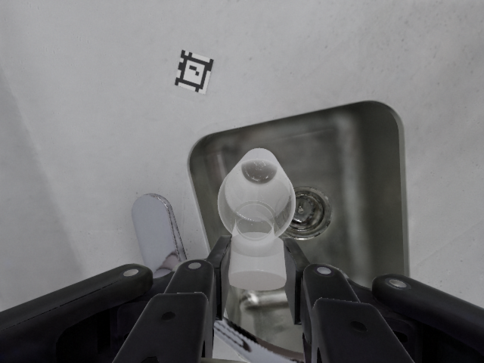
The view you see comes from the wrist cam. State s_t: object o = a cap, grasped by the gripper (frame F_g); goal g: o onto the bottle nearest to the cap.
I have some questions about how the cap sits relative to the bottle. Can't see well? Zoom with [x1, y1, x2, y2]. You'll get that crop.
[180, 150, 320, 290]
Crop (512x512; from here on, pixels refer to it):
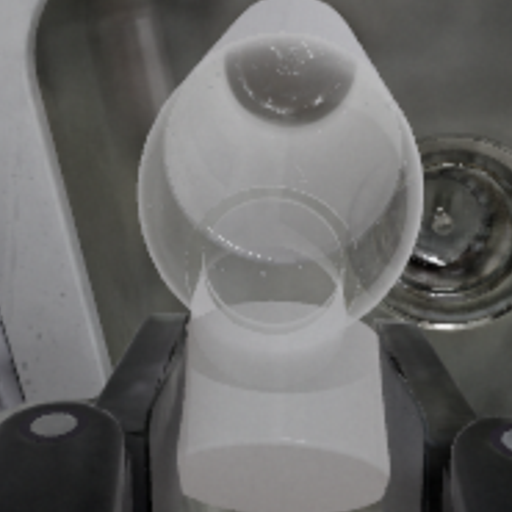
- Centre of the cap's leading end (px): [279, 352]
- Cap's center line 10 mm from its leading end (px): [278, 422]
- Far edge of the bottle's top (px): [266, 352]
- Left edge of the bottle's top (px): [183, 265]
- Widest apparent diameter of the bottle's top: 177 px
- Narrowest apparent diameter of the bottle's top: 162 px
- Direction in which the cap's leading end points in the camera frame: [0.06, -0.73, 0.68]

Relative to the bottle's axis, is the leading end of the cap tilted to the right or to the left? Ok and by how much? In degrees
2° left

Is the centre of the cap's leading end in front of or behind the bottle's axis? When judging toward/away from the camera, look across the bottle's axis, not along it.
In front

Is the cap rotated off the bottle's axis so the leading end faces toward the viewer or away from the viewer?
Toward

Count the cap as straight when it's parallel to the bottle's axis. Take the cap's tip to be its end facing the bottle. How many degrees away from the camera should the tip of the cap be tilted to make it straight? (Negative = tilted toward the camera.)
34°
